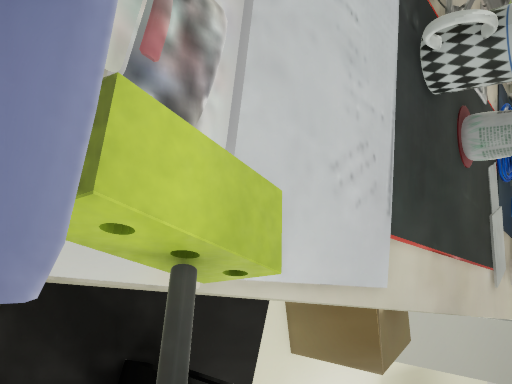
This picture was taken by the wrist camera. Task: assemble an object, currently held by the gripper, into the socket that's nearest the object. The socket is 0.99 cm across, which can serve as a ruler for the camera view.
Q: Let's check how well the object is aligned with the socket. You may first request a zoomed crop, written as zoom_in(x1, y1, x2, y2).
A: zoom_in(120, 220, 270, 370)
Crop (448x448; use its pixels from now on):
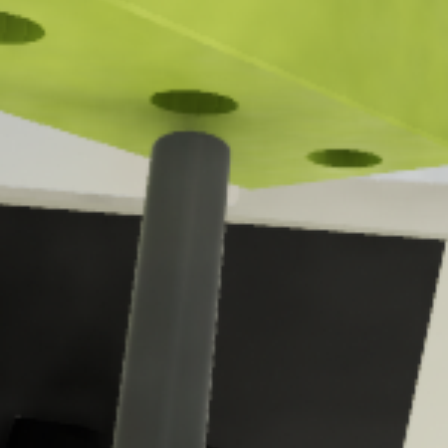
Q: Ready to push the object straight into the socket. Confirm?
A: Not yet. Swing the object's tail end 12 degrees farther from the camera, pivoting on its leading end. Shift the object 8 mm closer to the camera. Then guide it straight in.
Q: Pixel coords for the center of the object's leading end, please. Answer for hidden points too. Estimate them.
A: (192, 145)
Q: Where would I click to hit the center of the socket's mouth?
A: (194, 102)
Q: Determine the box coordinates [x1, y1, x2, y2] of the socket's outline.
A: [149, 90, 238, 114]
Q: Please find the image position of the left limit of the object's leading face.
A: (151, 142)
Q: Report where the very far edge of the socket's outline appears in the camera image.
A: (193, 114)
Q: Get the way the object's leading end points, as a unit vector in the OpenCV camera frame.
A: [0.00, -0.81, 0.59]
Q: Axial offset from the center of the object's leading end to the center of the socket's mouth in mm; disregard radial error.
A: 3 mm
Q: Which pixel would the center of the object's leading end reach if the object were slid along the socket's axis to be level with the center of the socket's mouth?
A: (194, 121)
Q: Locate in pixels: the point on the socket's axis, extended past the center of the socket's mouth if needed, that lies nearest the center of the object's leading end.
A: (191, 128)
